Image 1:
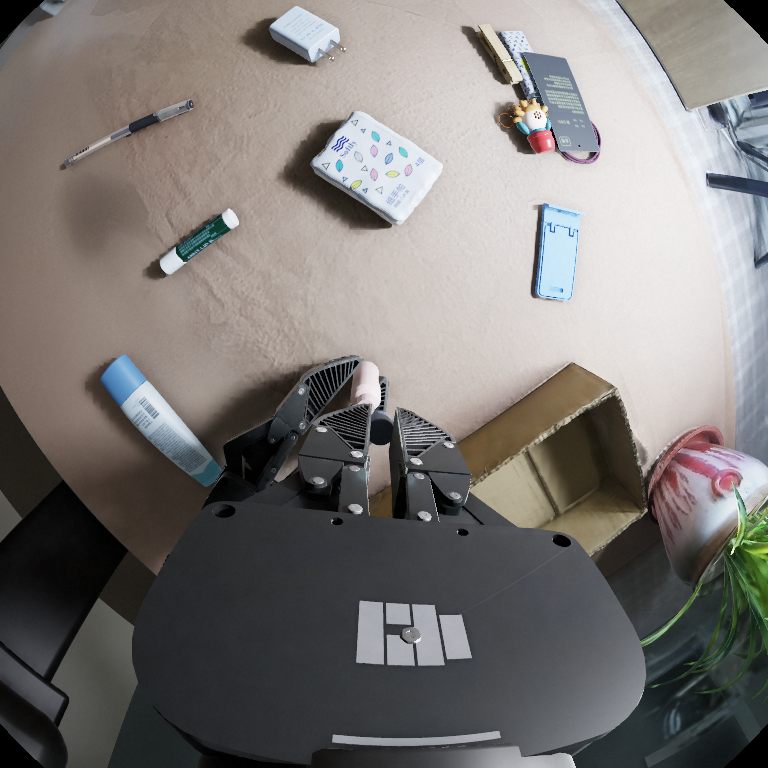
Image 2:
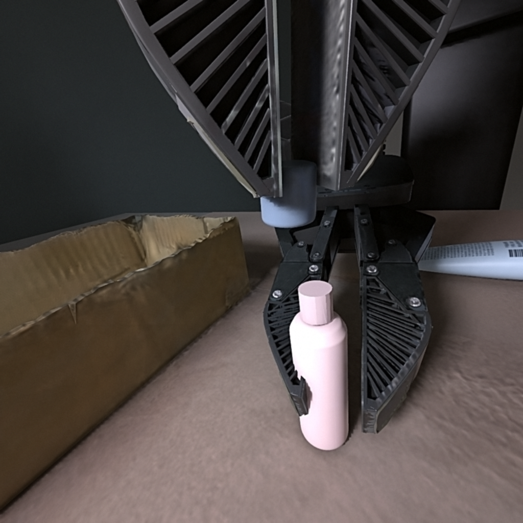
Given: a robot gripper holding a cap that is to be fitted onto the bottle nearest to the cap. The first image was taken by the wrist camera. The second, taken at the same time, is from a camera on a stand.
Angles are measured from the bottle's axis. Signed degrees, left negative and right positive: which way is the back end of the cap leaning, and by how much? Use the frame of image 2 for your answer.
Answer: +4°
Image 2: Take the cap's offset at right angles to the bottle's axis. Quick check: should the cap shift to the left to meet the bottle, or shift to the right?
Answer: It should shift to the right.
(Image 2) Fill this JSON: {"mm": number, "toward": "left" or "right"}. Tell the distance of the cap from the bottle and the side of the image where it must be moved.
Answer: {"mm": 6.4, "toward": "right"}
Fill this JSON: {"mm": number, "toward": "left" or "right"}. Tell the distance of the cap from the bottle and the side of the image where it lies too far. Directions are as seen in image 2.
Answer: {"mm": 6.4, "toward": "left"}
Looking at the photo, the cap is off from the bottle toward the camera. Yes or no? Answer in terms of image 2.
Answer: Yes
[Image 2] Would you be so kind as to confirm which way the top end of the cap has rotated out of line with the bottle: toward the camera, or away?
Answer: Toward
